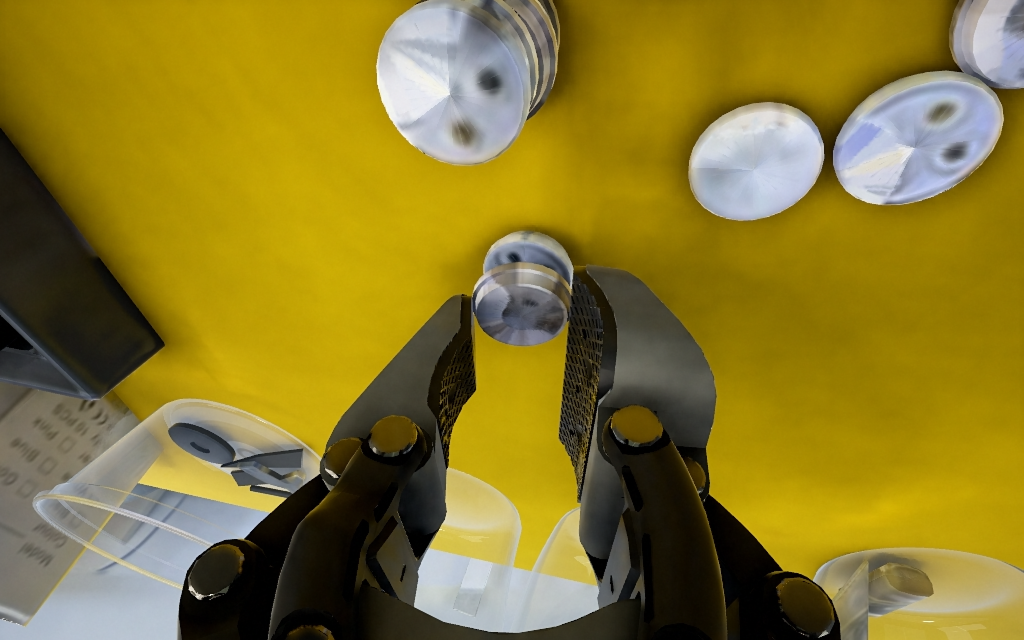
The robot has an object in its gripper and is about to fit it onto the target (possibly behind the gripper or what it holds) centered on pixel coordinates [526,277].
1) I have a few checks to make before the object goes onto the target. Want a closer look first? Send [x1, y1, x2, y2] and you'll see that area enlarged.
[490, 170, 670, 350]
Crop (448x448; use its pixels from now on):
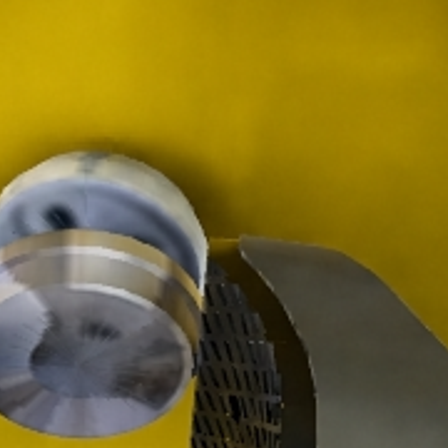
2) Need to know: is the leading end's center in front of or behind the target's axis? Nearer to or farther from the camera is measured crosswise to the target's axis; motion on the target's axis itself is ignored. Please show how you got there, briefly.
Leading end at [81, 320], target at [91, 268]
Gap along the axis ≈ 12.7 mm
Pushed straight on, it lands at [105, 244]
Its miss has a component of 27.7 px toward the viewer
Scale that way ≈ 6.72 px/mm
Offset = 27.7 / 6.72 = 4.1 mm
Answer: In front
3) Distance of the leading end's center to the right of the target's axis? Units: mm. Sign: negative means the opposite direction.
0.7
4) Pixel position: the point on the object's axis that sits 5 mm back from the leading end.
[79, 355]
